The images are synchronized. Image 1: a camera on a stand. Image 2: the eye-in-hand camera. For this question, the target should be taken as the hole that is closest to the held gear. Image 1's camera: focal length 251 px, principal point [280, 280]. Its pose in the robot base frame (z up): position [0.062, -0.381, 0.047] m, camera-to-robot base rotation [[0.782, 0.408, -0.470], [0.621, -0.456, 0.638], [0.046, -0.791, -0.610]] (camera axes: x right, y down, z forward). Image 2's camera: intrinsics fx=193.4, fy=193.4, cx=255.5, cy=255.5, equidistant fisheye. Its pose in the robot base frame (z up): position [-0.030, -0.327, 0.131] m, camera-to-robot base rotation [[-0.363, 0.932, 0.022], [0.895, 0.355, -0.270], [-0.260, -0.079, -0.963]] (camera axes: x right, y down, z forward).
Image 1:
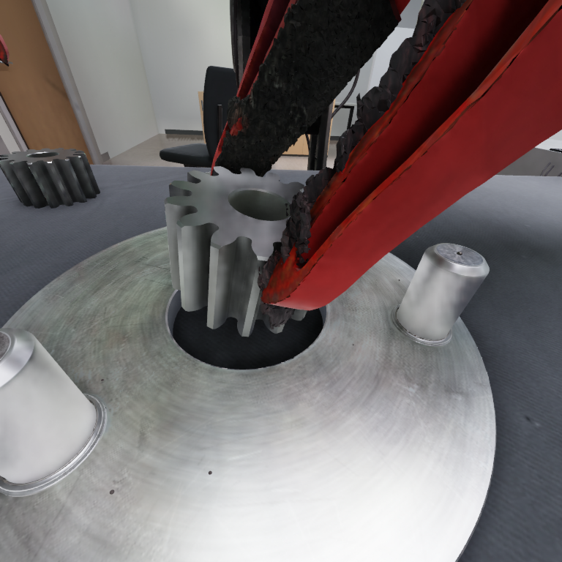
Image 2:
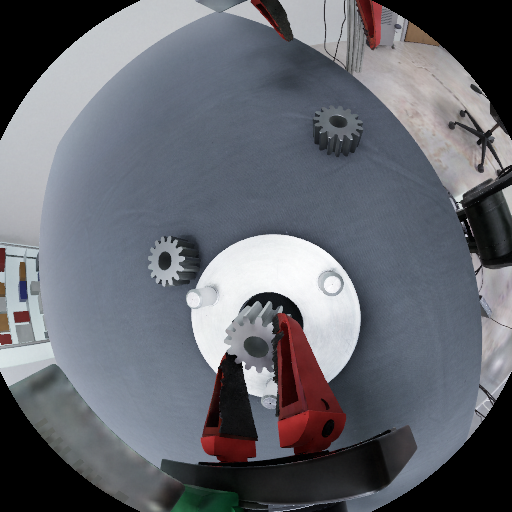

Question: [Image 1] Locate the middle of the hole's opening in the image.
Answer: [249, 300]
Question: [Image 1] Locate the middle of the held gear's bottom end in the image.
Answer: [247, 278]
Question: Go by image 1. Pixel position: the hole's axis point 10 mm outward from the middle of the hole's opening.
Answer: [248, 275]
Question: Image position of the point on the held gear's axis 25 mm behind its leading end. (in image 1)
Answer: [261, 203]
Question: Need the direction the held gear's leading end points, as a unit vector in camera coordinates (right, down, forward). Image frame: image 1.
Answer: [-0.22, 0.71, 0.67]
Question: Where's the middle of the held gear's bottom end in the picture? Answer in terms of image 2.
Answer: [266, 328]
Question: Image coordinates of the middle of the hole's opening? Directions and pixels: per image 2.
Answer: [269, 325]
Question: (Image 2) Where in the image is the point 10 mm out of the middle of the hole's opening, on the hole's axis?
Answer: [266, 329]
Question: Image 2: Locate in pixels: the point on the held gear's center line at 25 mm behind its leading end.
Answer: [256, 347]
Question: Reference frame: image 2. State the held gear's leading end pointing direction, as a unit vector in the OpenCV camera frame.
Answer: [0.29, -0.12, 0.95]
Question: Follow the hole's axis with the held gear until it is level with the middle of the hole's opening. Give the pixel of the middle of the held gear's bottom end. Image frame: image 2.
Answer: [268, 325]
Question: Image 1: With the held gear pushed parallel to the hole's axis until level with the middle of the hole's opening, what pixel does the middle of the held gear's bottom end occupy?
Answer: [248, 300]
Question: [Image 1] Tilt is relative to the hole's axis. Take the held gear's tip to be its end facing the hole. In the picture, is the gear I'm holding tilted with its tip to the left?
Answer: Yes
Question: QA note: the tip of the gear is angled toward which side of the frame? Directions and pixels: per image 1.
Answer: Left
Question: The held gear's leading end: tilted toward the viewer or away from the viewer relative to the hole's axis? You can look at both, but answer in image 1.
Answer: away
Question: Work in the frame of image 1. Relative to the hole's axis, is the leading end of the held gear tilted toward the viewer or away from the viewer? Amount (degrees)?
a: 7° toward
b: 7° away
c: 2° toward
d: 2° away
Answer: b
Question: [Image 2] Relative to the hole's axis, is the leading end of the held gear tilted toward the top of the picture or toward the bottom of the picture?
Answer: up
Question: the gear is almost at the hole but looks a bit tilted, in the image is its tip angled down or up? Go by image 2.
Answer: its tip is angled up.
